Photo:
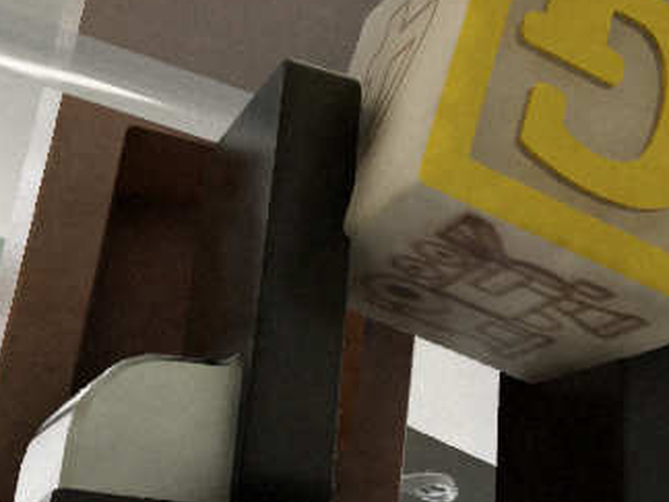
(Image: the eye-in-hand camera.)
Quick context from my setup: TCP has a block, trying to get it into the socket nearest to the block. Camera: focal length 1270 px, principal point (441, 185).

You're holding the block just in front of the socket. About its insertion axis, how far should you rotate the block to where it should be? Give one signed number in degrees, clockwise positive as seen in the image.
-9°
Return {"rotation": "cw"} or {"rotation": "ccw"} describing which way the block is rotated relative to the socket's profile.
{"rotation": "cw"}
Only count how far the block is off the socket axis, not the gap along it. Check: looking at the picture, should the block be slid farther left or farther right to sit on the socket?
Farther left
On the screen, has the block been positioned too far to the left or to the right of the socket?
It has been positioned too far to the right.
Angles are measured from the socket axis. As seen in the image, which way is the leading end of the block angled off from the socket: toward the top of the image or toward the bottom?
top
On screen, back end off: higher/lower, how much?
Lower, 4°
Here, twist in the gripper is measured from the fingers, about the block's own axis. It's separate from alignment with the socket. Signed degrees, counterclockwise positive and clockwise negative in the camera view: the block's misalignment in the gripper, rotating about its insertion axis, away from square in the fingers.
-11°
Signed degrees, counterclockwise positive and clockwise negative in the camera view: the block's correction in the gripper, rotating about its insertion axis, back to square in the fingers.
11°
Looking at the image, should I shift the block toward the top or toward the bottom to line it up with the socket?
Shift it toward the bottom of the image.
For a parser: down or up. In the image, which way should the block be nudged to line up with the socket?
down
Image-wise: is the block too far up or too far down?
Too far up
